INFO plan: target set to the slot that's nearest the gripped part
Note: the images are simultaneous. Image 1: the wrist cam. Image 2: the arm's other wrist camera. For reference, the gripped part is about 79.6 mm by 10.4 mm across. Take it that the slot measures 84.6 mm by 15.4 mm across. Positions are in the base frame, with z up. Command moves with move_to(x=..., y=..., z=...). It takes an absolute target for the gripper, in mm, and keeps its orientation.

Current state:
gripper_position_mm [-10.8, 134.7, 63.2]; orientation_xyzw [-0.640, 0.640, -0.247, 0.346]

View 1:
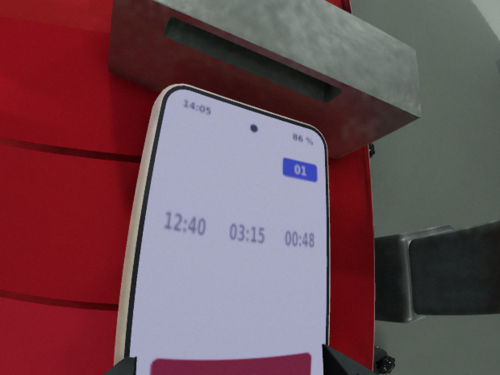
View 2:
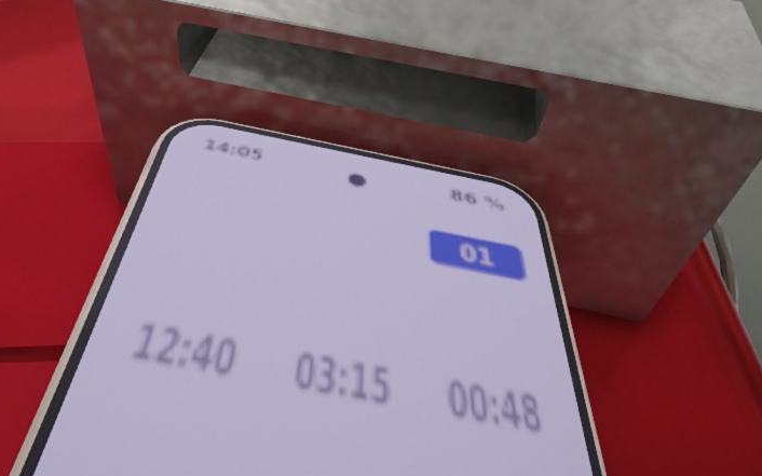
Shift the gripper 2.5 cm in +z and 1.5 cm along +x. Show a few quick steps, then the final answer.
Now at [-10.8, 134.7, 63.2]
Move by [15.0, 0.0, 25.0]
x: -10.8 + 15.0 = 4.2
y: 134.7 + 0.0 = 134.7
z: 63.2 + 25.0 = 88.2
Final answer: move_to(x=4.2, y=134.7, z=88.2)
